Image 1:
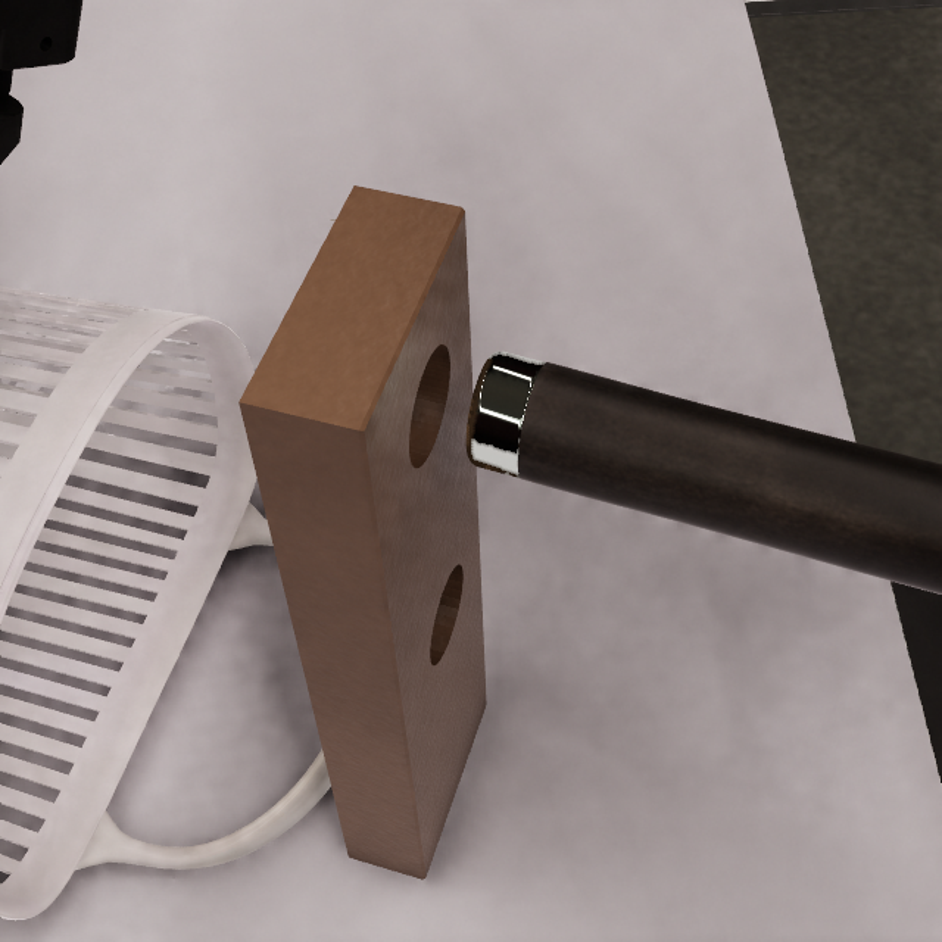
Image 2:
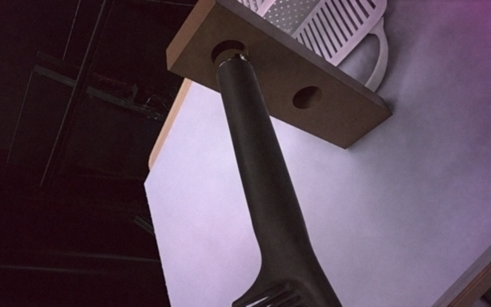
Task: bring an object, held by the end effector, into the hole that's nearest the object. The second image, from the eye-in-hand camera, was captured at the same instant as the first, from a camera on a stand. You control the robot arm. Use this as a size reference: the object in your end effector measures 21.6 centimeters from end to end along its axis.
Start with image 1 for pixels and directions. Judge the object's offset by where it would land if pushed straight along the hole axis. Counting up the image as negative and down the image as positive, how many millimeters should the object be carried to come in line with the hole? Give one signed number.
+2 mm

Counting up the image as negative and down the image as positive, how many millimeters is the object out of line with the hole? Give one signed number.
-2 mm
